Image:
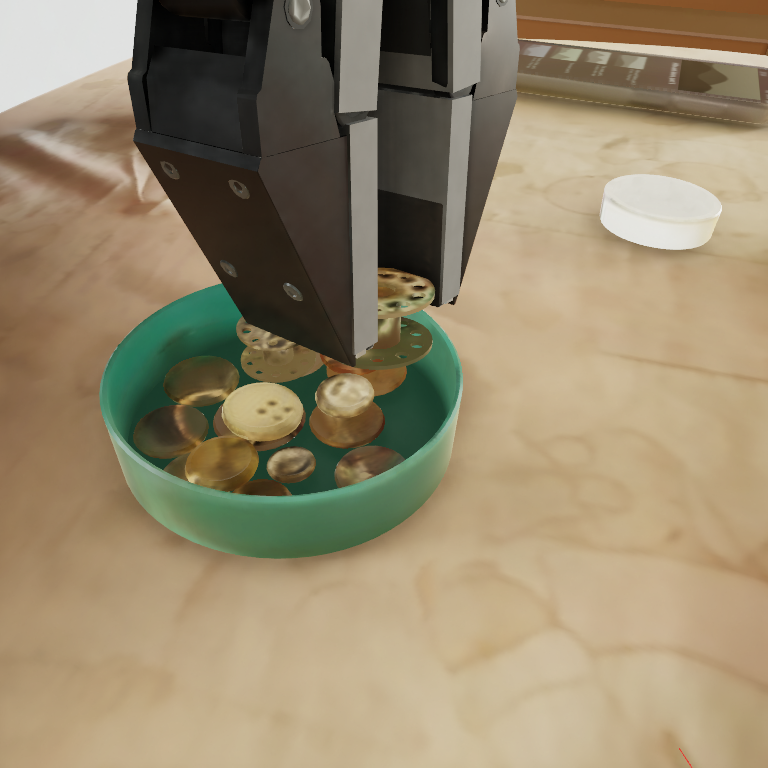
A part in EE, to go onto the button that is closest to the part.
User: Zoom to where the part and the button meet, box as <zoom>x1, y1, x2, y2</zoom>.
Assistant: <zoom>150, 120, 580, 550</zoom>
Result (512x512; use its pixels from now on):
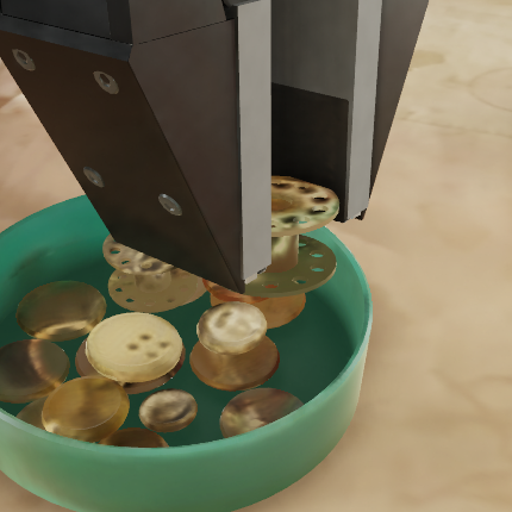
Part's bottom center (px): [272, 264]
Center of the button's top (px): [266, 417]
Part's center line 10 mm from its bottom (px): [272, 207]
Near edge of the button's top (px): [265, 452]
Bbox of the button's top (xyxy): [219, 385, 311, 452]
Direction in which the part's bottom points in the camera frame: [0.00, 0.85, 0.53]
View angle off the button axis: 44°
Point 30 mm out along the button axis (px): [268, 295]
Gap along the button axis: 40 mm
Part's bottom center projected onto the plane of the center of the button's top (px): [267, 435]

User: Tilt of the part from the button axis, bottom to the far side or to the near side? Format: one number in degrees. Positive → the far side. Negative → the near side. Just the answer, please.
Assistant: -7

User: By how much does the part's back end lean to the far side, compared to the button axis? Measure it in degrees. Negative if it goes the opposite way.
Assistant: 7

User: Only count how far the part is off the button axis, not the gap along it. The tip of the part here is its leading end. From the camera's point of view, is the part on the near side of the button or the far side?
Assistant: The near side.

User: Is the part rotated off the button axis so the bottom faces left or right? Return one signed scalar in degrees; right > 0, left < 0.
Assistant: 1
